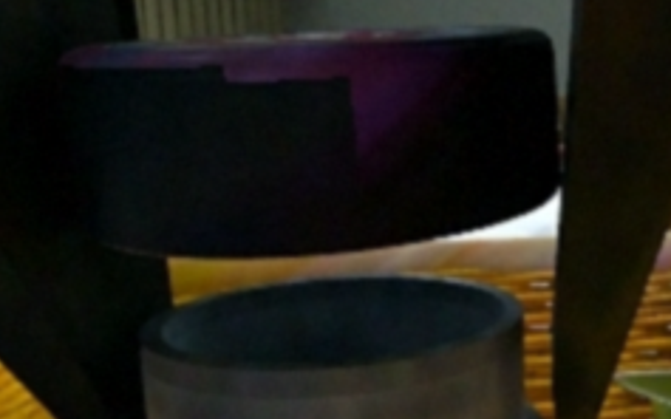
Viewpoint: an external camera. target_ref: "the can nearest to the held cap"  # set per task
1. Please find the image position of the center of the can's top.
(341, 312)

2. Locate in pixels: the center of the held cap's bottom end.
(338, 197)

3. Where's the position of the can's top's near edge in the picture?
(344, 368)

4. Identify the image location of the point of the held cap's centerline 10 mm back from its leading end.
(328, 106)

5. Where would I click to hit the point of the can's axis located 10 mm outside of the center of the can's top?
(336, 222)

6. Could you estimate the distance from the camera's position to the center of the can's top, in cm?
10.1 cm

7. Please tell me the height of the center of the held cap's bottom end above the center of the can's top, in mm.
12.3 mm

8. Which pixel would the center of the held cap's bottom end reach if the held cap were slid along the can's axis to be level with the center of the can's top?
(344, 305)

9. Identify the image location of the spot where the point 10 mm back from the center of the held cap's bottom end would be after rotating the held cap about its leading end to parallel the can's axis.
(333, 105)

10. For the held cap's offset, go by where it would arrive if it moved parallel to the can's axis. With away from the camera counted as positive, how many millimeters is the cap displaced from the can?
3.2 mm

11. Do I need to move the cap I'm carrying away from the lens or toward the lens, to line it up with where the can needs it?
I need to move it toward the lens.

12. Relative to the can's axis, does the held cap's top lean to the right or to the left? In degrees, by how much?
left, 3°

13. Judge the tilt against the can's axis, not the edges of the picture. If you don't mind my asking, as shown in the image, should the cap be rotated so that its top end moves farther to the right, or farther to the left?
Its top end should move 3° farther to the right.

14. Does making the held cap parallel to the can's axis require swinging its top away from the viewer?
yes

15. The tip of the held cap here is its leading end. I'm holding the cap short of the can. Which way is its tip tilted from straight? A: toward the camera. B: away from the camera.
B

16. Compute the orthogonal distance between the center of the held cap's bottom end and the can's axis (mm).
3.2 mm
